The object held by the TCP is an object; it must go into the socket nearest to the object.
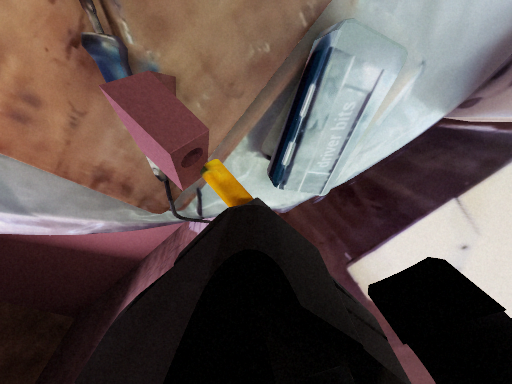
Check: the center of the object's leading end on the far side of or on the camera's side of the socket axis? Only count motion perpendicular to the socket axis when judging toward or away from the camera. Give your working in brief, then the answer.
Leading end at (205, 162), socket at (192, 157)
Gap along the axis ≈ 5.9 mm
Pushed straight in, it lands at (200, 157)
Its miss has a component of 4.7 px away from the camera
Scale that way ≈ 0.59 px/mm
Offset = 4.7 / 0.59 = 8.0 mm
Answer: Far side

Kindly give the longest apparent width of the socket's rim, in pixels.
27 px

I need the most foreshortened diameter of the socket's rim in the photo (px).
12 px

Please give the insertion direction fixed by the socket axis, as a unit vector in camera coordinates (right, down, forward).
[-0.72, -0.70, -0.01]

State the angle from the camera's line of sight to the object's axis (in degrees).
65 degrees

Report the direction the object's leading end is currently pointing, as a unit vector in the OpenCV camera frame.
[-0.67, -0.74, 0.08]

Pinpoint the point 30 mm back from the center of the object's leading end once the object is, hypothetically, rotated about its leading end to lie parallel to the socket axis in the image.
(233, 190)
